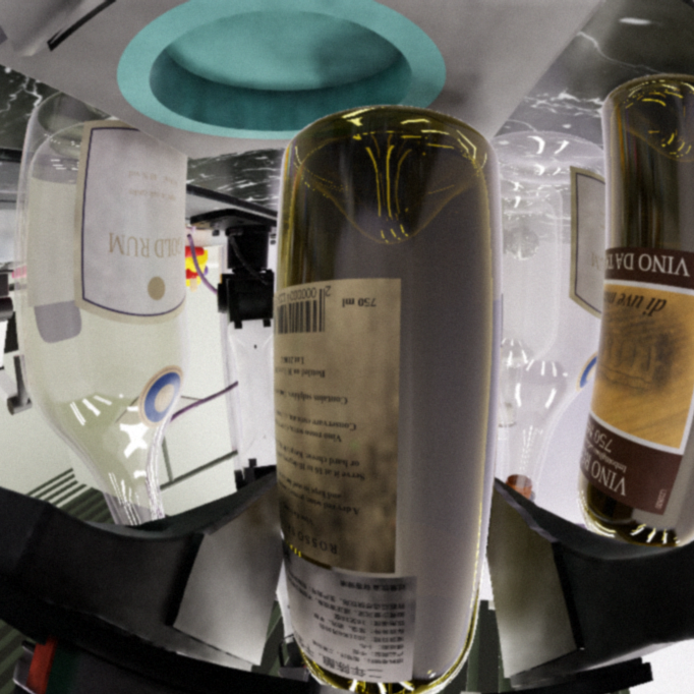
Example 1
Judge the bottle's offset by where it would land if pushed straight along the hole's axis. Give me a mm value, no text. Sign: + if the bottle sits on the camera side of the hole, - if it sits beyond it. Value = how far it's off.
-29

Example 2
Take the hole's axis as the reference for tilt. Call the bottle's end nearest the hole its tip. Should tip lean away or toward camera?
toward

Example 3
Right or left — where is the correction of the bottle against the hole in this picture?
Left

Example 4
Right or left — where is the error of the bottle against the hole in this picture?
Right

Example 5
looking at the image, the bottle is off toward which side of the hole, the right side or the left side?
the right side
